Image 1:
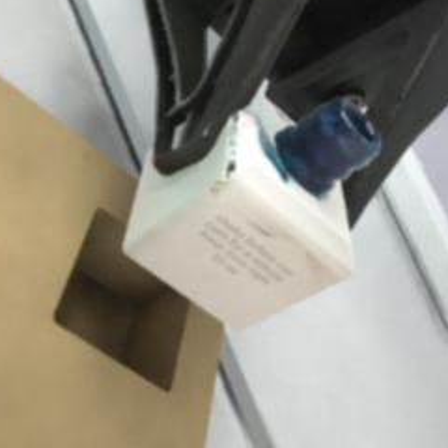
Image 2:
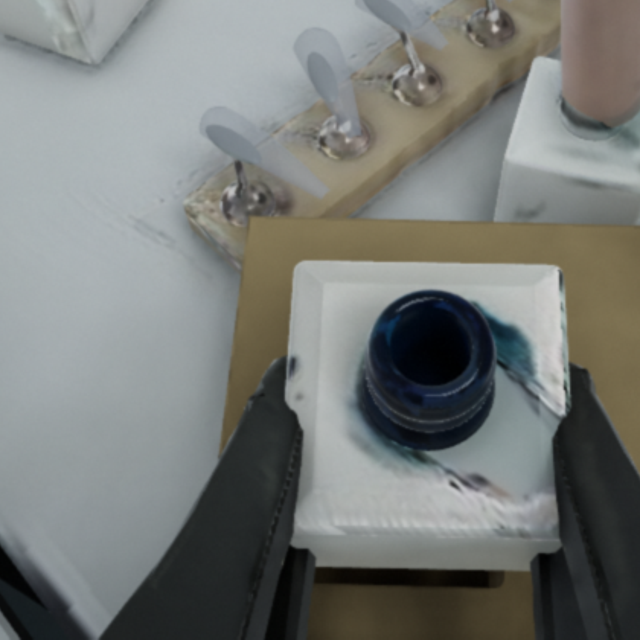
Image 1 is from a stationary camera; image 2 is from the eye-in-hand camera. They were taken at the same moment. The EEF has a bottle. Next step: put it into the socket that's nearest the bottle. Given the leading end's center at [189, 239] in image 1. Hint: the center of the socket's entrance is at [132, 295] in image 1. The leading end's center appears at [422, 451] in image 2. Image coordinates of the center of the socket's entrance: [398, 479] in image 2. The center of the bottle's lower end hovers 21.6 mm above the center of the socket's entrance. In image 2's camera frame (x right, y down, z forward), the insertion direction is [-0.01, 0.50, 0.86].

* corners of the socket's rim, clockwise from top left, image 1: [97, 204], [195, 275], [170, 394], [51, 320]
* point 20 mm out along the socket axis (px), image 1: [192, 262]
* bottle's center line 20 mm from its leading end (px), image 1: [263, 188]
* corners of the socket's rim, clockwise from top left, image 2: [302, 382], [499, 387], [504, 588], [285, 582]
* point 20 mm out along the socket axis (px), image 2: [398, 431]
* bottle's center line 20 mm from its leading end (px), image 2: [426, 408]
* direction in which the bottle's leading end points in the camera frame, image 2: [0.00, 0.40, 0.91]
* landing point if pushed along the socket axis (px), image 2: [418, 501]
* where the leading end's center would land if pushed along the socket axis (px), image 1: [124, 276]
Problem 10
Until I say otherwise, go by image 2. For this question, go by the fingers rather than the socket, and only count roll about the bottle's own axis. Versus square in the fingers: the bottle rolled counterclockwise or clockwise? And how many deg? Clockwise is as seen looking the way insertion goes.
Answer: 0 degrees
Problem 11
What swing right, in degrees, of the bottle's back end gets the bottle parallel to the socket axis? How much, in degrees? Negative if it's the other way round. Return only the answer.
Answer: 0
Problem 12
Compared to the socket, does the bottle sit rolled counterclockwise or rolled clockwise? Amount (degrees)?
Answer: 0 degrees
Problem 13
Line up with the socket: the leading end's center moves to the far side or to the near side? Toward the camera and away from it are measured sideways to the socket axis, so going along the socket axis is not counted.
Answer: far side
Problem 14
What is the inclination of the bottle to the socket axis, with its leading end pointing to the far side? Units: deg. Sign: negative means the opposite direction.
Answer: 6
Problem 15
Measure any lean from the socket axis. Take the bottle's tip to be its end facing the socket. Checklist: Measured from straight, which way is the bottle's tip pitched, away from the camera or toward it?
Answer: The tip is pitched 6° away from the camera.
